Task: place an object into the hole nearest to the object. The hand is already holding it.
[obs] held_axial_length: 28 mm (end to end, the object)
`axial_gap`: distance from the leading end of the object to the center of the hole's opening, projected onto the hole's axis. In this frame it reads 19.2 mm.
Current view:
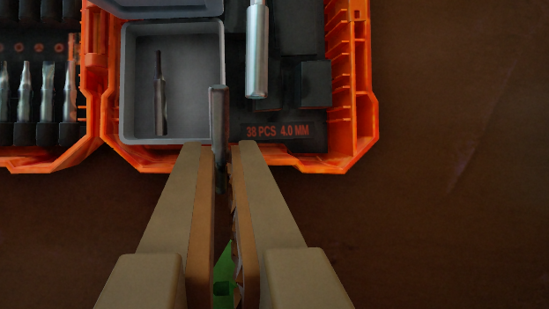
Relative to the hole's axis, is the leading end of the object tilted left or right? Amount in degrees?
left, 0.7 deg
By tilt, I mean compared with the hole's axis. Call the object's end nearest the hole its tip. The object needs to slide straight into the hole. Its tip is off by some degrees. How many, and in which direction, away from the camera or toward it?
26.0 degrees, away from the camera.
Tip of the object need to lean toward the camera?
Yes
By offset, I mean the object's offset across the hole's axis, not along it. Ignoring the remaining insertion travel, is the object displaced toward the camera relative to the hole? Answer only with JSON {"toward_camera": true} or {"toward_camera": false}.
{"toward_camera": false}
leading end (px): x=220, y=191
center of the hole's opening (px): x=222, y=288
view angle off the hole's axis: 58.9 deg
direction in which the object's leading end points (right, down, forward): [0.01, 0.92, 0.40]
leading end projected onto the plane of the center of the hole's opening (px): x=223, y=267
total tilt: 26.0 deg
